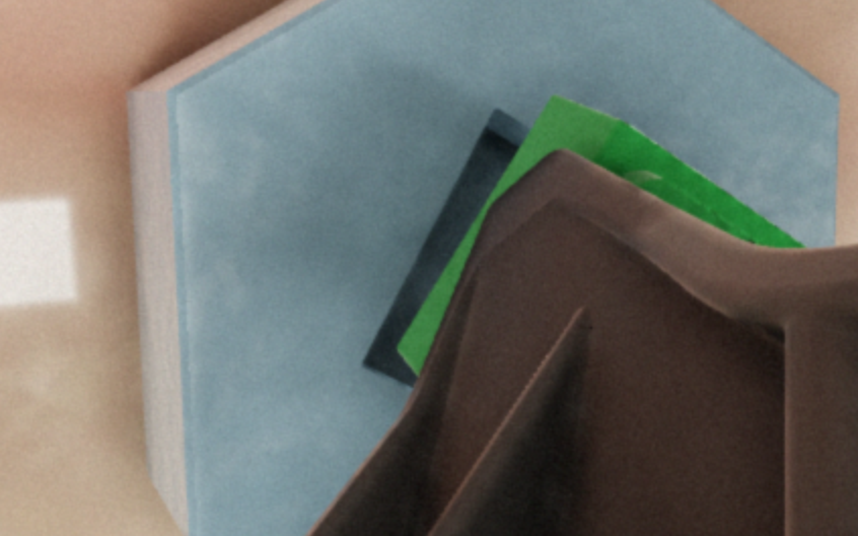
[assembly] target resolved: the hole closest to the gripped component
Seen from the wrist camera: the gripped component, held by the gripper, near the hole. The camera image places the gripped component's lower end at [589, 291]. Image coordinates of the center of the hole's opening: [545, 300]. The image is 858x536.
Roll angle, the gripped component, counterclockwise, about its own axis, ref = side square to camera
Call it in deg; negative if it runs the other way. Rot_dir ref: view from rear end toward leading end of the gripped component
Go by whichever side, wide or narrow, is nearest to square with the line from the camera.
4
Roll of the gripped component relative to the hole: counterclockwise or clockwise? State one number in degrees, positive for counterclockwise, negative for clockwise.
-1
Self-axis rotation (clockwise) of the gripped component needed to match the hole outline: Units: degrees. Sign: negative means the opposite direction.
-1
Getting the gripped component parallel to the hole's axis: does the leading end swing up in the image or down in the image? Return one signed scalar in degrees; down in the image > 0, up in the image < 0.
9
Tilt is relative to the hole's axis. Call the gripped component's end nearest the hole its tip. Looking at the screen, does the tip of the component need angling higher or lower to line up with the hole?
Lower
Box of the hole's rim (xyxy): [360, 106, 711, 479]
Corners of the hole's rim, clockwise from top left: [495, 106], [711, 241], [591, 479], [360, 366]
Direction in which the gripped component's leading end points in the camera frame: [-0.37, -0.28, 0.88]
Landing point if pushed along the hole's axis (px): [552, 280]
